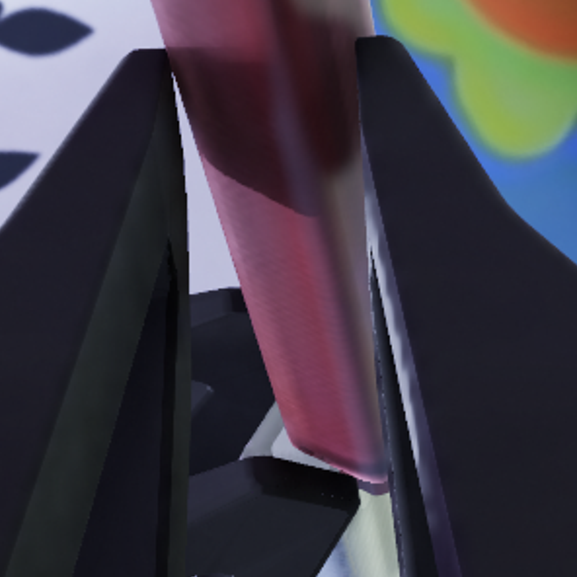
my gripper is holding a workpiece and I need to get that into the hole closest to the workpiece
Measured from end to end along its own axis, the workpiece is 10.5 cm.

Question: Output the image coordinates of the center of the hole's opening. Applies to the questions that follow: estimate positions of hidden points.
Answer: (308, 444)
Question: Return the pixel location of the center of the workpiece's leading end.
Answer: (374, 464)
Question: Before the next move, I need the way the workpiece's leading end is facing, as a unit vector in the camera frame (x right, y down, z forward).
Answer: [0.05, 0.53, 0.84]
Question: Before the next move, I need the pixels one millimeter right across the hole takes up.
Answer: 9.4
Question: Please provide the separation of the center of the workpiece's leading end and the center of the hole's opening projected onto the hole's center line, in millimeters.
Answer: 3.2 mm
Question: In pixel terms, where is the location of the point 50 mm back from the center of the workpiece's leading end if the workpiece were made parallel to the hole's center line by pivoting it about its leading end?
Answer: (316, 216)
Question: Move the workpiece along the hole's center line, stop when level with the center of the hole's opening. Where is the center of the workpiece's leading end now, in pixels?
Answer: (377, 476)
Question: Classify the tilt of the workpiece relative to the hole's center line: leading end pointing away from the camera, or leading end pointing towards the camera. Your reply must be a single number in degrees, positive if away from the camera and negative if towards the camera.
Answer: 1
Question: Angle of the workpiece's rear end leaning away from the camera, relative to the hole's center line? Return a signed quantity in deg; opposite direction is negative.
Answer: -1
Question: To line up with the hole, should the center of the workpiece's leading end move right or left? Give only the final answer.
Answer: Left
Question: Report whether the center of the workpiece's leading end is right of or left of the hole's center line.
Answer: Right
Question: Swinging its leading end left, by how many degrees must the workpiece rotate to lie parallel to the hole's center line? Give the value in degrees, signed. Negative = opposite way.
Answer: 0
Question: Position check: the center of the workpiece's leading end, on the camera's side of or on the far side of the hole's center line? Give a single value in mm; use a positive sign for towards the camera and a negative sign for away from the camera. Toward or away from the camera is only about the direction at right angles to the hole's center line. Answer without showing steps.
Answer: 5.8
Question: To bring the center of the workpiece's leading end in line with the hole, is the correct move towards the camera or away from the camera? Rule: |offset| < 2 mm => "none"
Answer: Away
